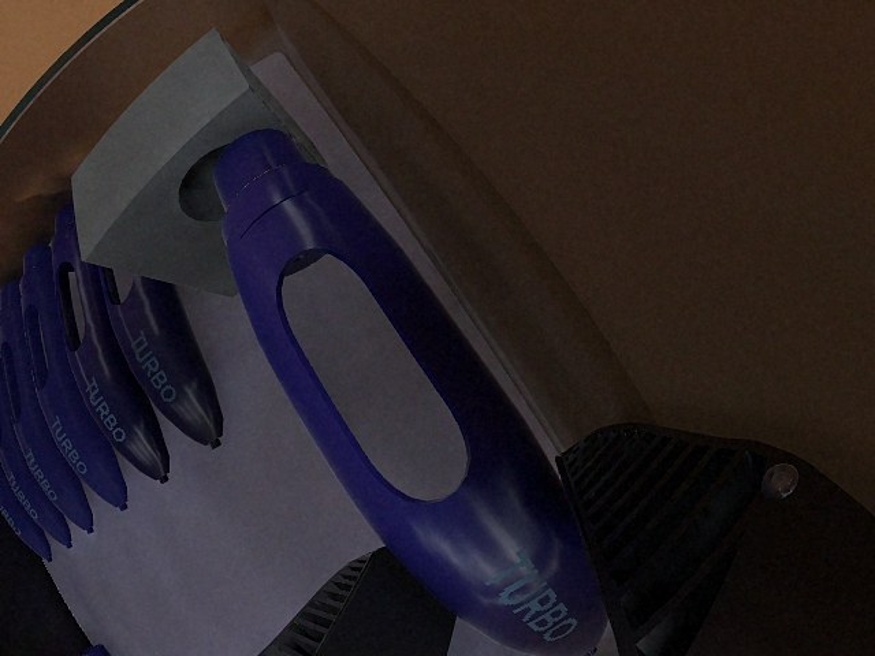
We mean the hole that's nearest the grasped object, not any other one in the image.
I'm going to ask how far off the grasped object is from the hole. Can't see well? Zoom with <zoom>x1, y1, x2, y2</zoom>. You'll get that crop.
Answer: <zoom>0, 0, 510, 510</zoom>
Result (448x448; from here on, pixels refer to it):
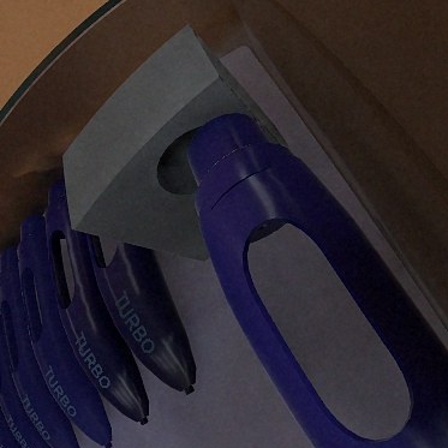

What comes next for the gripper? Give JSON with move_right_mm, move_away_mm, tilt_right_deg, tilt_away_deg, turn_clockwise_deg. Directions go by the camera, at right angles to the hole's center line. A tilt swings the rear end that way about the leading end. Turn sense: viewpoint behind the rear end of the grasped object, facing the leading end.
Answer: {"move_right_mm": -9.0, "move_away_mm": 5.8, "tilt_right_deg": 0, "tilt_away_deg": 1, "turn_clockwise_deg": 0}

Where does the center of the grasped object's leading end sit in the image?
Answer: (223, 142)

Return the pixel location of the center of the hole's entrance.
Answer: (200, 161)

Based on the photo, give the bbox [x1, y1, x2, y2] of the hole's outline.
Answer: [156, 124, 243, 195]

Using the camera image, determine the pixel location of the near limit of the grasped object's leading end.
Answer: (212, 117)

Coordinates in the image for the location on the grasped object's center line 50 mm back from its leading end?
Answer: (297, 271)

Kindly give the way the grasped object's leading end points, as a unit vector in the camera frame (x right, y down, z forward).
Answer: [-0.56, -0.81, 0.15]

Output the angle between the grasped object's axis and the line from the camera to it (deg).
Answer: 46 degrees

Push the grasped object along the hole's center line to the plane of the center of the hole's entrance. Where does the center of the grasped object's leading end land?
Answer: (220, 137)

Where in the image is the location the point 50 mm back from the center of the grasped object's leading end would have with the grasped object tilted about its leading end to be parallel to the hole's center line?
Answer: (297, 273)

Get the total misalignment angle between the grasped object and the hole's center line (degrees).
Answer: 1 degree
